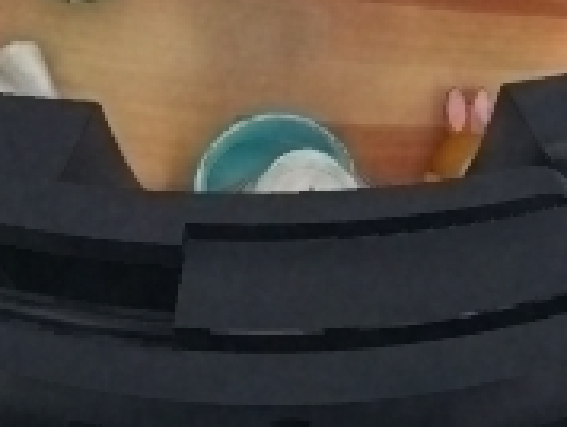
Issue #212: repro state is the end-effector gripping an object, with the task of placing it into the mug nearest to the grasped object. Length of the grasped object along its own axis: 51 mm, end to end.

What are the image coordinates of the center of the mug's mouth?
[279, 192]

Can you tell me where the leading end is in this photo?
[305, 189]

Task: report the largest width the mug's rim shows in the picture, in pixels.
154

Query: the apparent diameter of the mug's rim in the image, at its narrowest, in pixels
148

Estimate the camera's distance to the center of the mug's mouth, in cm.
21.2 cm

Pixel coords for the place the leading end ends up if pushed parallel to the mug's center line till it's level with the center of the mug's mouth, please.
[300, 189]
